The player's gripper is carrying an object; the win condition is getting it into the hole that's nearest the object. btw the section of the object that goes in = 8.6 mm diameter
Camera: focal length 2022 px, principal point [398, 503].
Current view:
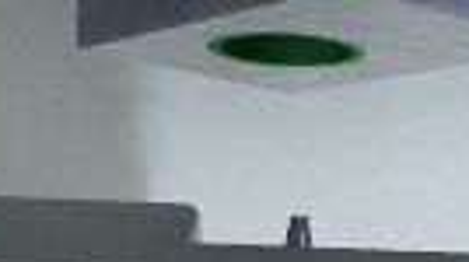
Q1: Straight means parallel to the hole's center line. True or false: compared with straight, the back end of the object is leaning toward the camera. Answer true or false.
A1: false
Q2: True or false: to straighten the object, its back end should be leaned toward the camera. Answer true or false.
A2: true
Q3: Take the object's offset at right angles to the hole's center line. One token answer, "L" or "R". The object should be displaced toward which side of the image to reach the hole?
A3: L
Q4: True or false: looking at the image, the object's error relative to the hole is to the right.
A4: True
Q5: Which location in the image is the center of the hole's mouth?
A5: [286, 50]
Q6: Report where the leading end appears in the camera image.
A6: [299, 216]
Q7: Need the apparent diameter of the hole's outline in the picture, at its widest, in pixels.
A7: 134 px
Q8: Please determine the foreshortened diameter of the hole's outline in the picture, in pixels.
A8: 29 px
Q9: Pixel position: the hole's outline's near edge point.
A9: [286, 35]
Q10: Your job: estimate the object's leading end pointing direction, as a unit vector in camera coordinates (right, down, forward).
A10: [0.03, -1.00, -0.07]
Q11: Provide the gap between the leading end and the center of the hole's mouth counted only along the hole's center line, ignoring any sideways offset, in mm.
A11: 13.6 mm
